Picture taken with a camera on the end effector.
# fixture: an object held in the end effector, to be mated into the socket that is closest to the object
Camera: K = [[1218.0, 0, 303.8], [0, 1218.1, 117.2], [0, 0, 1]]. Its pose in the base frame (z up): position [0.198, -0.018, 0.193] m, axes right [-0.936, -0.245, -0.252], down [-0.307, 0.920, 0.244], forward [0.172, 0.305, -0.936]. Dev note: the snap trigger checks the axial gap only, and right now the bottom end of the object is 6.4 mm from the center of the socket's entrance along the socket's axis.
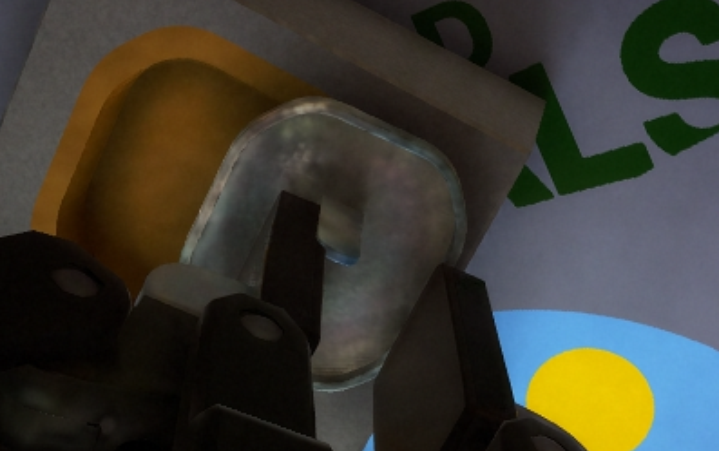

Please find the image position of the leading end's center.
(321, 242)
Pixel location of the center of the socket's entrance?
(196, 220)
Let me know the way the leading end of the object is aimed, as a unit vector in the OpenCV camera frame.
[0.06, -0.31, 0.95]
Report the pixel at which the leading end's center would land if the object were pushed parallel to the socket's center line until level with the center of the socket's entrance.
(332, 227)
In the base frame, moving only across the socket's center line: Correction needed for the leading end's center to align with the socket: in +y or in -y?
+y
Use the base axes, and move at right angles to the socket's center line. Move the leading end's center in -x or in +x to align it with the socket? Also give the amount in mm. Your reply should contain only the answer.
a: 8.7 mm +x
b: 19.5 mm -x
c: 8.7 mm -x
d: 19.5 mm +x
d
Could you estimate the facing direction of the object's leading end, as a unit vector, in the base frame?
[0.20, -0.01, -0.98]
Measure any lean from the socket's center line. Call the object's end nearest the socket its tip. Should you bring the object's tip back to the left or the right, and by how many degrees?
The right, 11°
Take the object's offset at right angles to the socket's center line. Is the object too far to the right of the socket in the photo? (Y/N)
Y
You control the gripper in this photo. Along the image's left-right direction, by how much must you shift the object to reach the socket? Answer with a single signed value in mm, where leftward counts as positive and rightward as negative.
+20.4 mm
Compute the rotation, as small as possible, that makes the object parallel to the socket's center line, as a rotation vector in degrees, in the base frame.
[0, 11, 0]
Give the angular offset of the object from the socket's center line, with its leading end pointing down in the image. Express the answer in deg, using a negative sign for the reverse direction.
-3
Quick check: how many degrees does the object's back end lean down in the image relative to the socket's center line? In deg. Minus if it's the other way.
3
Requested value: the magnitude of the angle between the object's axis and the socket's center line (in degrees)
11 degrees
